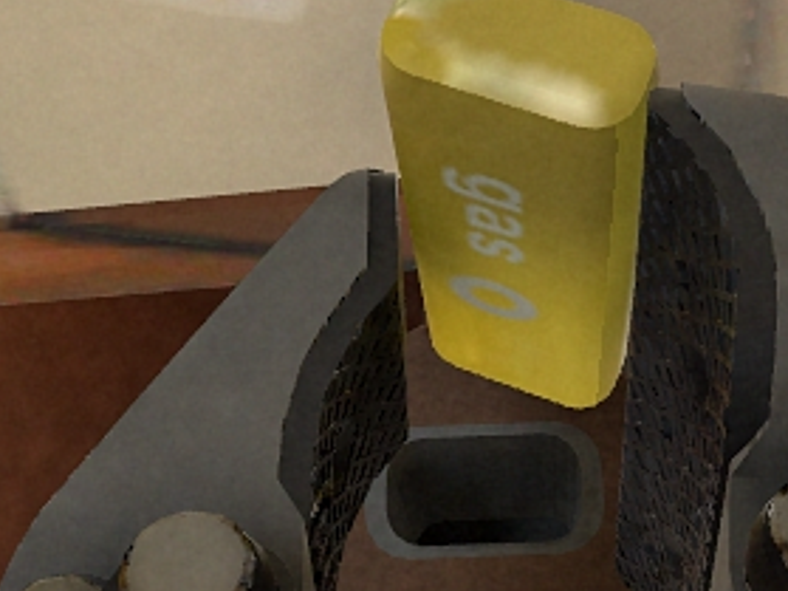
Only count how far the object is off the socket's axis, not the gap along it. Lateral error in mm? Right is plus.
6.6 mm
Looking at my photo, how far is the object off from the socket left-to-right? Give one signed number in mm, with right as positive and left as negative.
+6.6 mm
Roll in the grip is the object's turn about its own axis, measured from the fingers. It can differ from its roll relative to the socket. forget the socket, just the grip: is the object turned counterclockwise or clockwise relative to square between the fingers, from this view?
clockwise
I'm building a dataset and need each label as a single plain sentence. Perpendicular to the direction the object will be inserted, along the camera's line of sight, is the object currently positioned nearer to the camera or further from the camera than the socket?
It is positioned further from the camera.
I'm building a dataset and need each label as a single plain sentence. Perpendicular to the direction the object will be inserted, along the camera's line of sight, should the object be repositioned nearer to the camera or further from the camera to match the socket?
It should be repositioned nearer to the camera.
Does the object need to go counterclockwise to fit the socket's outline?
Yes
